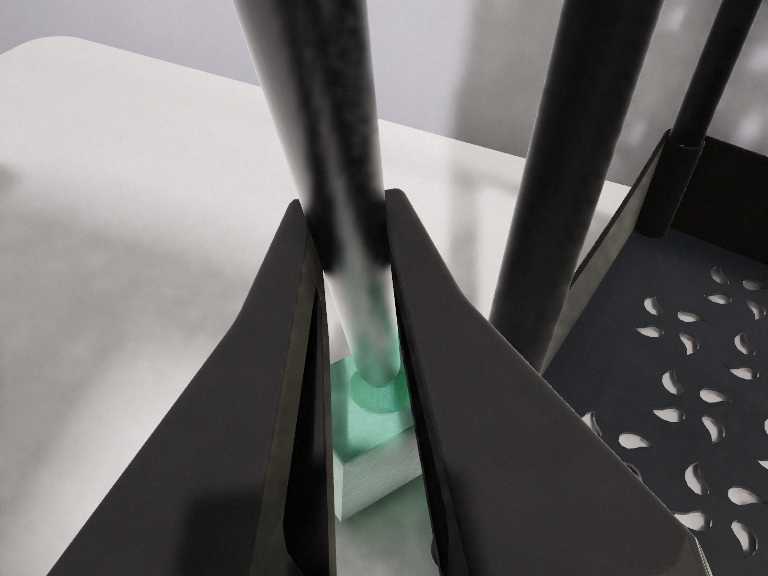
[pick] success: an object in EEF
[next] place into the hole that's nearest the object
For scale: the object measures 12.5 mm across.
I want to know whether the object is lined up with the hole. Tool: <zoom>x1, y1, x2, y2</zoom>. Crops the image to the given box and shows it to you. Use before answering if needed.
<zoom>290, 210, 560, 480</zoom>
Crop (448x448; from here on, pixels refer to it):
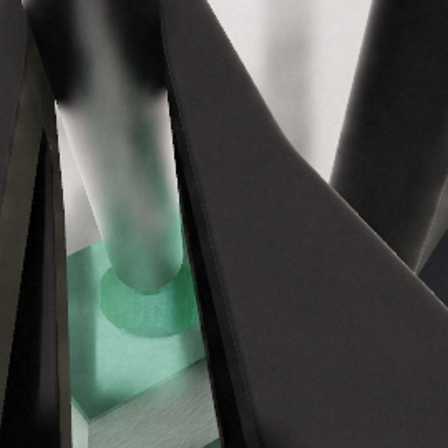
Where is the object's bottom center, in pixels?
[146, 255]
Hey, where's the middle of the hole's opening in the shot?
[151, 294]
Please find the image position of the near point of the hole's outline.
[147, 338]
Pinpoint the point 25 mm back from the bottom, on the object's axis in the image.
[138, 215]
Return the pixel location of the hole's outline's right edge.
[204, 299]
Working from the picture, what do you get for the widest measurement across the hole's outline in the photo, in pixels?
107
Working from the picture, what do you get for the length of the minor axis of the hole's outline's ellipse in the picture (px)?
84
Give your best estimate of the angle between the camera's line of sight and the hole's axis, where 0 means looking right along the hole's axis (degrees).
39
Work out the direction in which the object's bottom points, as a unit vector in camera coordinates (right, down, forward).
[0.04, 0.35, 0.94]
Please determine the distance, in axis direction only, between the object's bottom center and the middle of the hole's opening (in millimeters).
3.6
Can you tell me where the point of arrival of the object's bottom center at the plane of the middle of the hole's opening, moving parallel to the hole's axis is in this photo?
[145, 269]
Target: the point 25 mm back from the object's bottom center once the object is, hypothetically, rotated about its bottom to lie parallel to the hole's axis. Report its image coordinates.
[155, 151]
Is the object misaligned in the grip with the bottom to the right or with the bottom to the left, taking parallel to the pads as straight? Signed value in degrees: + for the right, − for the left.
0
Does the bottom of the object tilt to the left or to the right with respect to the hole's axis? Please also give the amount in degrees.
4° right
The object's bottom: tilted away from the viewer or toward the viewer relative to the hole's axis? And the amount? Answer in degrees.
27° away
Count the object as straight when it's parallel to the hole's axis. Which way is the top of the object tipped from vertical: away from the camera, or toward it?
toward
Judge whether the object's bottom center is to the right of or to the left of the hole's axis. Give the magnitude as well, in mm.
1.4 mm left
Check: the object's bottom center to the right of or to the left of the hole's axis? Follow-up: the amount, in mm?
1.4 mm left
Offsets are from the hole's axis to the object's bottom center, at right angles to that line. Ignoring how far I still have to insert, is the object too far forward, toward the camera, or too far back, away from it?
It's too far back.
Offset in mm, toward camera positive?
-5.6 mm
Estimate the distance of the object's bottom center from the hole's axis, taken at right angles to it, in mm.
5.7
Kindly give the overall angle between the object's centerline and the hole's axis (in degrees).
27
